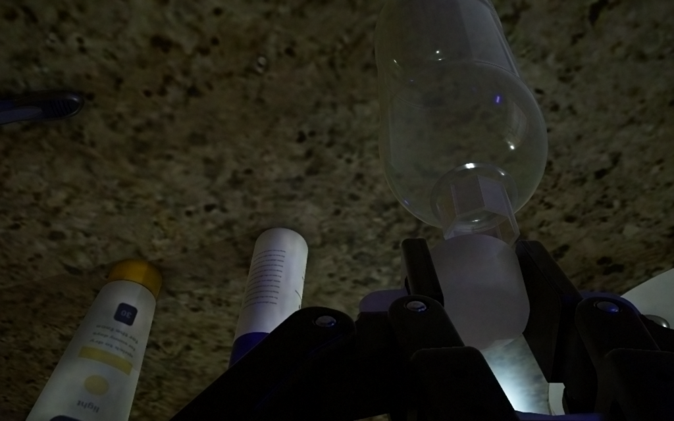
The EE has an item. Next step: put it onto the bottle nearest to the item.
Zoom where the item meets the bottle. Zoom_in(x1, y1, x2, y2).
zoom_in(390, 160, 570, 340)
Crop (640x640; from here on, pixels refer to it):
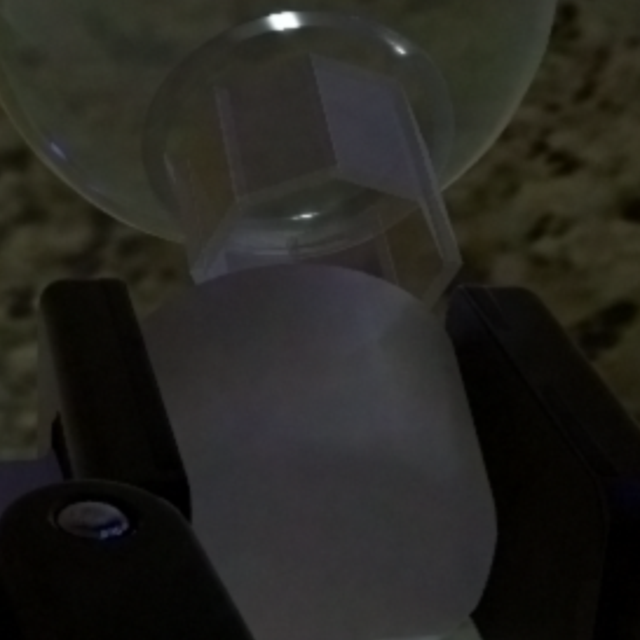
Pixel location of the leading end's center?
(278, 393)
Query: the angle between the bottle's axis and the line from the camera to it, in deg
43
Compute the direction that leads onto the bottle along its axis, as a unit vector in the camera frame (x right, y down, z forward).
[0.03, -0.63, 0.77]
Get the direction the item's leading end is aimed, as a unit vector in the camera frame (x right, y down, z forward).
[0.04, -0.62, 0.78]
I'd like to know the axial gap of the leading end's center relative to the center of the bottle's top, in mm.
15.0
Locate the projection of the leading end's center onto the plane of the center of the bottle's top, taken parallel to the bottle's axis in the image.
(253, 268)
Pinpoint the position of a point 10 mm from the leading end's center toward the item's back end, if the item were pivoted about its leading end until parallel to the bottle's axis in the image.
(297, 486)
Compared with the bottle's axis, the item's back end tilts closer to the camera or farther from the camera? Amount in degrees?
1° closer
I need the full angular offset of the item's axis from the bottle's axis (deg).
1
